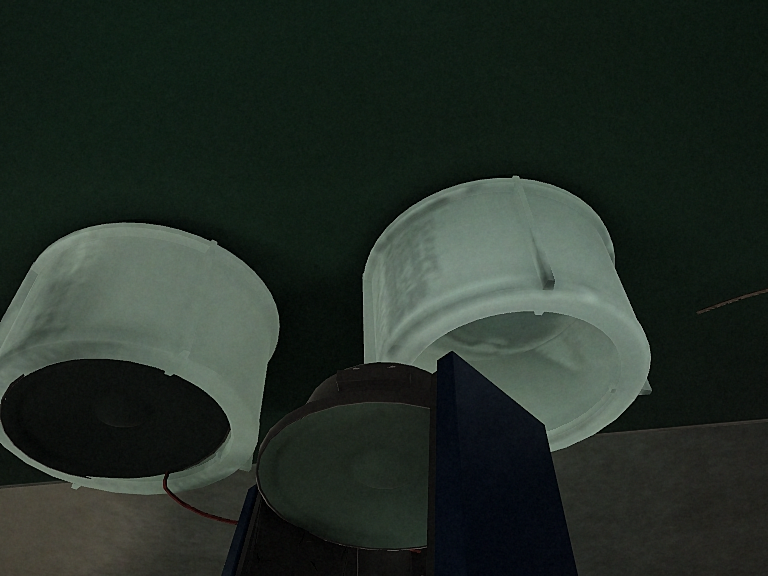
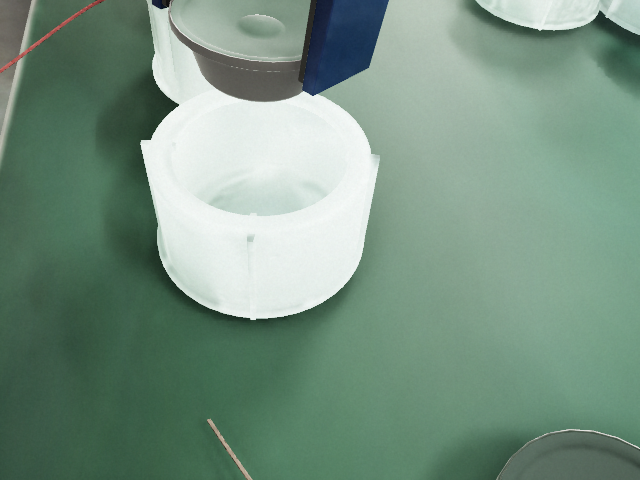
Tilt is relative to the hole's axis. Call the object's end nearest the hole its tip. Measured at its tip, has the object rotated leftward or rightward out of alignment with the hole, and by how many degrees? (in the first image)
Rightward, 3°
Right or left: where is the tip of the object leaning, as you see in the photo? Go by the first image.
right
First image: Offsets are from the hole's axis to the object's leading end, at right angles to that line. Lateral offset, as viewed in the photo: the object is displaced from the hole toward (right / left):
Left
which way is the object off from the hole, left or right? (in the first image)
left
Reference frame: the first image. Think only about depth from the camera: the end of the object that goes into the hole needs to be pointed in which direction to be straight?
Toward the camera
